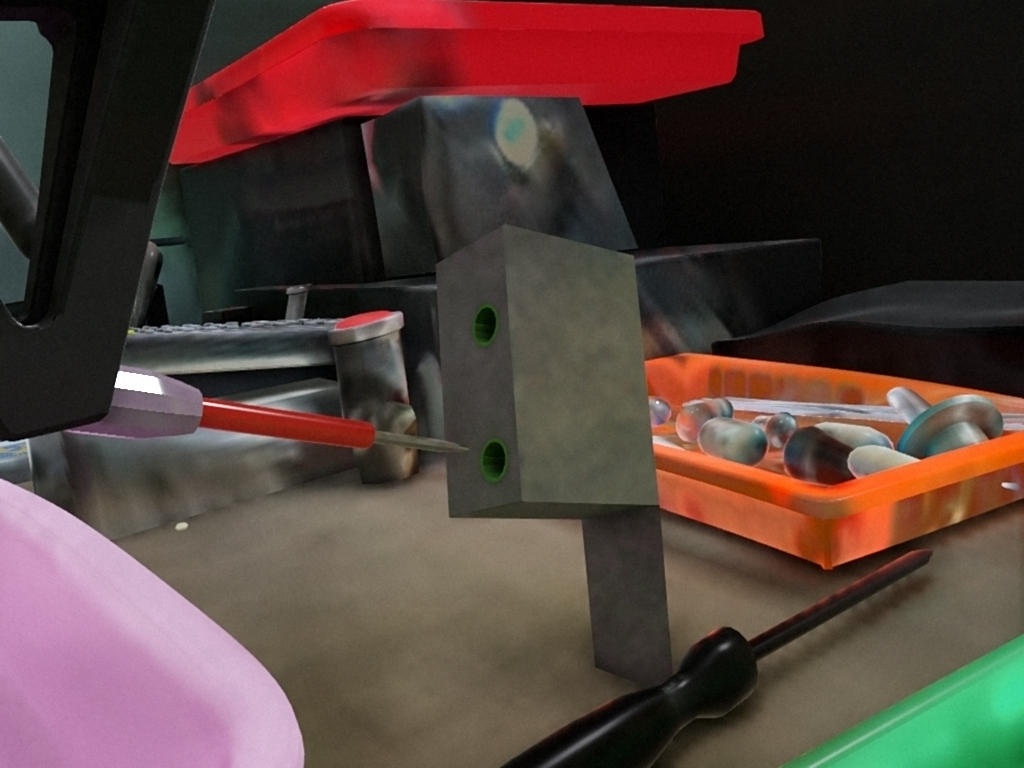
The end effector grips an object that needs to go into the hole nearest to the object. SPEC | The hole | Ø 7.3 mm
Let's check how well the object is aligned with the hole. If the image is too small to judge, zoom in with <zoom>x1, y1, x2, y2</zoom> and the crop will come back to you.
<zoom>280, 340, 520, 580</zoom>
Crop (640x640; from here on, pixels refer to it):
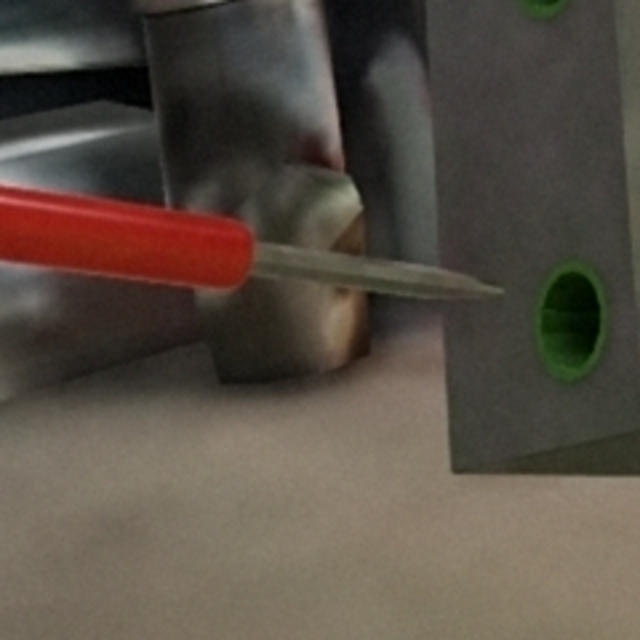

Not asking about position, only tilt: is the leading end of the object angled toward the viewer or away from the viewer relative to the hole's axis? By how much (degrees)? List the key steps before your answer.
If it were straight, the object would be seen about 55° from end-on
It's seen about 53° from end-on
Its back end leans 55 - 53 = 2° toward the viewer, so its leading end points away from the viewer
Answer: 2 degrees away

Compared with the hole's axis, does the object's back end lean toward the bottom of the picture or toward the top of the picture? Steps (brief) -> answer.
Leading end at (499, 292)
30 mm back along its center line: (130, 241)
If it were straight, that would be at (121, 267)
The difference has a component of 26.7 px toward the top of the picture
At about 15.48 px/mm, that's 26.7 / 15.48 = 1.7 mm
Its back end leans asin(1.7 / 30) = 3° that way, so its leading end points toward the bottom of the picture
Answer: Up
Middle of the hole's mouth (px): (570, 320)
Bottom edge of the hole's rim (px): (567, 371)
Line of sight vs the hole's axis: 53 degrees
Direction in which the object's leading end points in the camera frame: [0.77, 0.15, 0.62]

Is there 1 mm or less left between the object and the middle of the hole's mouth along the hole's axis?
No
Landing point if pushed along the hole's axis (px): (567, 296)
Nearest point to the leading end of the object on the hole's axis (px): (502, 316)
